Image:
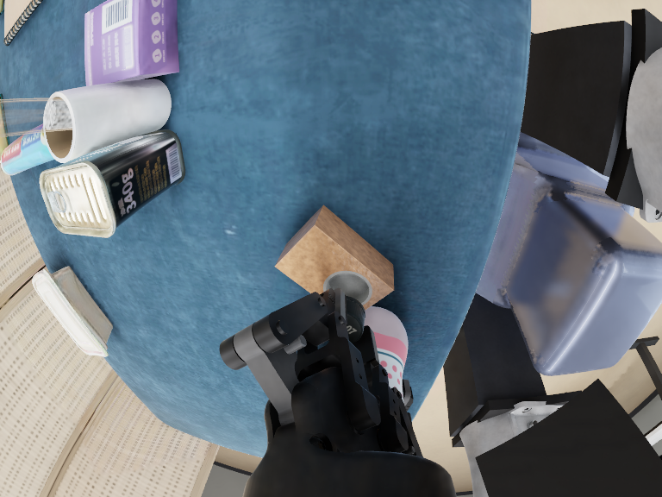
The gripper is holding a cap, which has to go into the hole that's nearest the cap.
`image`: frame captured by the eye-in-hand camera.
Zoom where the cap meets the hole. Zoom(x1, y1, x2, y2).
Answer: zoom(290, 260, 400, 370)
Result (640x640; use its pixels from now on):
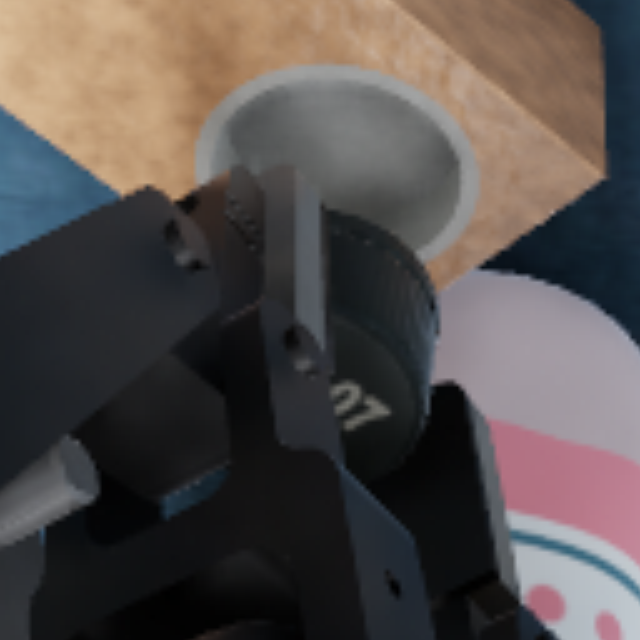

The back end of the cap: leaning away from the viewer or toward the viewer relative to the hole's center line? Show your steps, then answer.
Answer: If it were straight, the cap would be seen about 46° from end-on
It's seen about 37° from end-on
Its back end leans 46 - 37 = 9° toward the viewer, so its leading end points away from the viewer
Answer: toward

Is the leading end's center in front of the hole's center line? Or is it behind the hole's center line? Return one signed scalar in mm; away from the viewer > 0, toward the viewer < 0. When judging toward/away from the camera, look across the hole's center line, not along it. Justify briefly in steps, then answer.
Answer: Leading end at (314, 310), hole at (335, 178)
Gap along the axis ≈ 20.2 mm
Pushed straight in, it lands at (333, 202)
Its miss has a component of 24.5 px away from the viewer
Scale that way ≈ 5.62 px/mm
Offset = 24.5 / 5.62 = 4.4 mm
Answer: 4.4
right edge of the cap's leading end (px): (438, 330)
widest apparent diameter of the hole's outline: 252 px
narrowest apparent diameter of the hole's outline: 188 px
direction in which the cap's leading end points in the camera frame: [0.15, -0.41, 0.90]
